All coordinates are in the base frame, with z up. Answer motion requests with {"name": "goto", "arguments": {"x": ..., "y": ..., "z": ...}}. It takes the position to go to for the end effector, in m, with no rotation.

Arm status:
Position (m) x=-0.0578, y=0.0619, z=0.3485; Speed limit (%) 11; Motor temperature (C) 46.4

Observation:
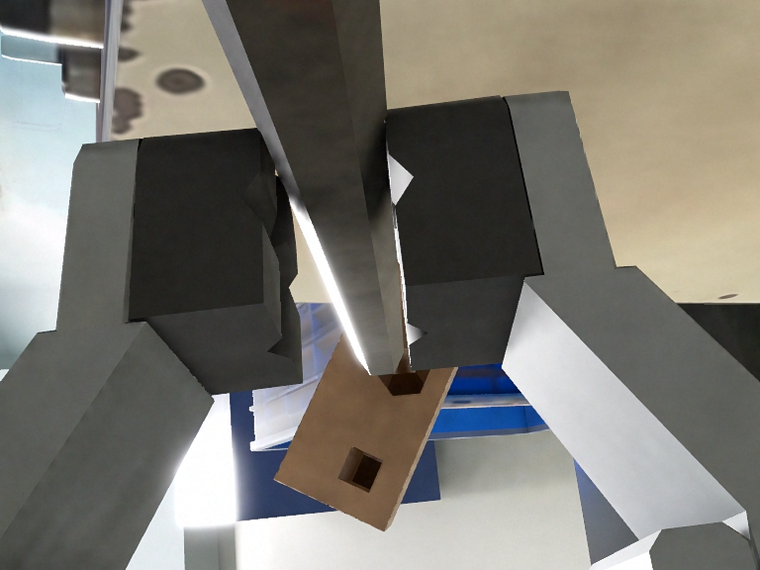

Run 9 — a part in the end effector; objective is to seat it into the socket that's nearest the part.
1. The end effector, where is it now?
x=-0.0578, y=0.0619, z=0.3485
